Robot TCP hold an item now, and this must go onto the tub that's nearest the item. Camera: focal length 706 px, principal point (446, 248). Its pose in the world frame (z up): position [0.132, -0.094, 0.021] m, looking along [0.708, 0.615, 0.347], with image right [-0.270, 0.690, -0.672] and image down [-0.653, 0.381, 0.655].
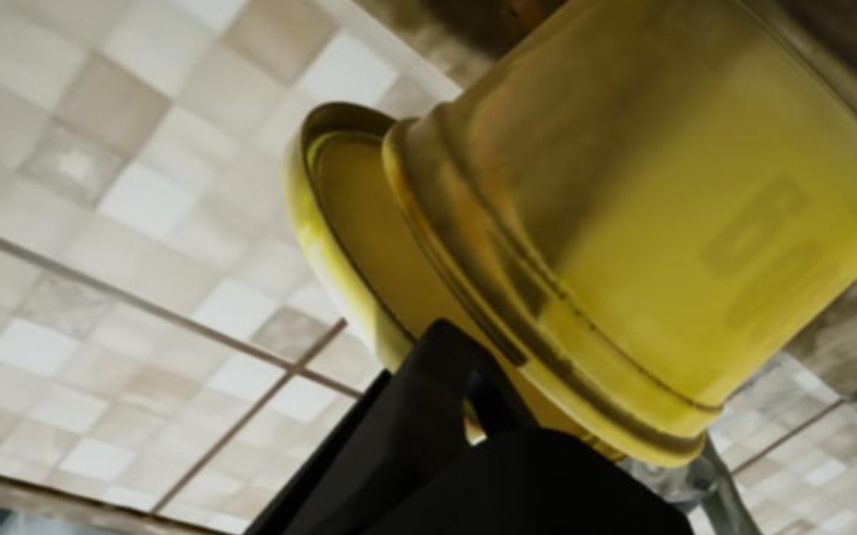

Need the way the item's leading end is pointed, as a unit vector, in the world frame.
[-0.01, 0.00, -1.00]

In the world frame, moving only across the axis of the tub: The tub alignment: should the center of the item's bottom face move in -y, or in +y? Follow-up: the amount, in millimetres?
+y, 15 mm

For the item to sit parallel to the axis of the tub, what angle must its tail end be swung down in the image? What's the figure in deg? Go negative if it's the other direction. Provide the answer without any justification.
1

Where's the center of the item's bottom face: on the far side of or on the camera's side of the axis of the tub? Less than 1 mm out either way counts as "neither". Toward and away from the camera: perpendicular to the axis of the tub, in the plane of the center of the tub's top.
Camera's side

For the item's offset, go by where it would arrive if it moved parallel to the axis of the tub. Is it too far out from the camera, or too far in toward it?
Too far in toward the camera, 8 mm.

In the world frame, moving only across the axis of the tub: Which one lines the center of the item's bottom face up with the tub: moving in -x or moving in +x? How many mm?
-x, 4 mm
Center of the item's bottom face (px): (485, 263)
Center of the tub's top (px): (544, 279)
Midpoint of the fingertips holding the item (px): (441, 357)
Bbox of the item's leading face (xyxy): [301, 101, 639, 464]
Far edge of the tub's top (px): (575, 244)
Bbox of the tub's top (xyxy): [380, 127, 692, 468]
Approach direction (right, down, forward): [0.67, -0.65, -0.35]
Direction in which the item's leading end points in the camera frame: [0.68, -0.64, -0.35]
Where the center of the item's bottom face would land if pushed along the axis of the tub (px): (502, 247)
